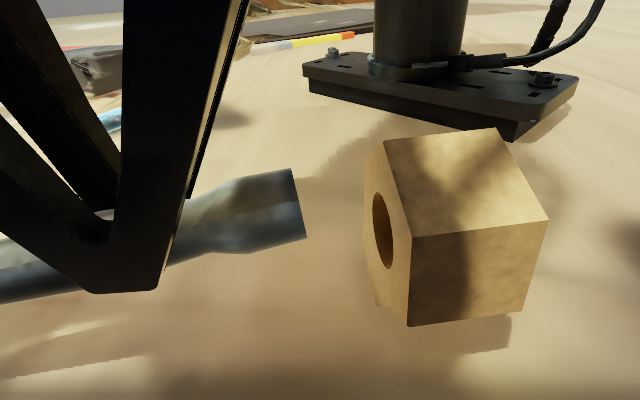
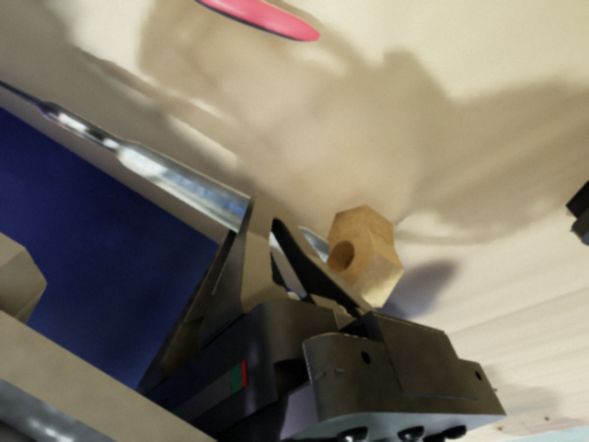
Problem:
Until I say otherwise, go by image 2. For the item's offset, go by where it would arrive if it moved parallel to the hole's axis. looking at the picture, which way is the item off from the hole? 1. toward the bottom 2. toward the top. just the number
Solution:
1

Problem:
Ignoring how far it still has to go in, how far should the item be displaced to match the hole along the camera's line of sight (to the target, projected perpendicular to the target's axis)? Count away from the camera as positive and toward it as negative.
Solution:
+9 mm

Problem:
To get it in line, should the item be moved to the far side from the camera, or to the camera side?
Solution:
To the far side from the camera, 9 mm.

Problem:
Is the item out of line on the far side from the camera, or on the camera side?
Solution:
On the camera side, 9 mm.

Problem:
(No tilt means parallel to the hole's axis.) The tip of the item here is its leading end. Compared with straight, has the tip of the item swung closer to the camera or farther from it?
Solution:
closer
